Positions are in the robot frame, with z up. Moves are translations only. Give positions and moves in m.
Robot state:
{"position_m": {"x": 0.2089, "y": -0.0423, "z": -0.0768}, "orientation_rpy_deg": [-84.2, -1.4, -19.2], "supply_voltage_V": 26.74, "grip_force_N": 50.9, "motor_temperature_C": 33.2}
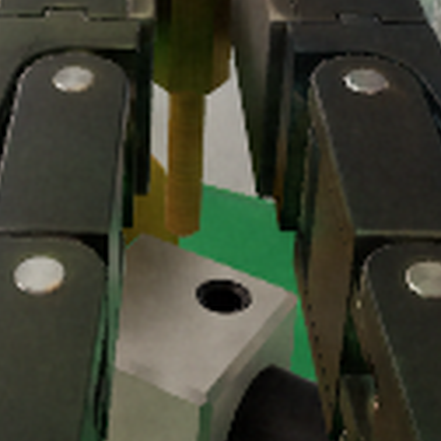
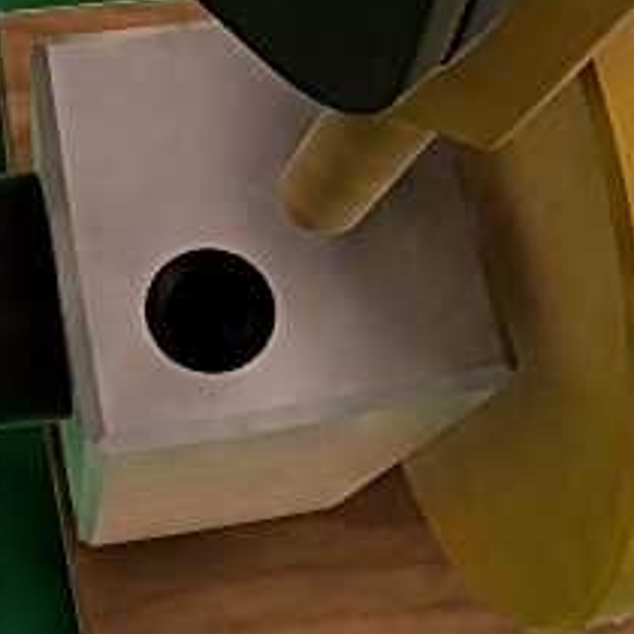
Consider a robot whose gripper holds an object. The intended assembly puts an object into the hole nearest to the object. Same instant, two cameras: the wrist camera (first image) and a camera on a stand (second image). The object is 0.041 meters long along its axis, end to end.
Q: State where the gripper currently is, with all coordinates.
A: {"x": 0.2089, "y": -0.0423, "z": -0.0768}

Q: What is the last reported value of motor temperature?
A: 33.2 C
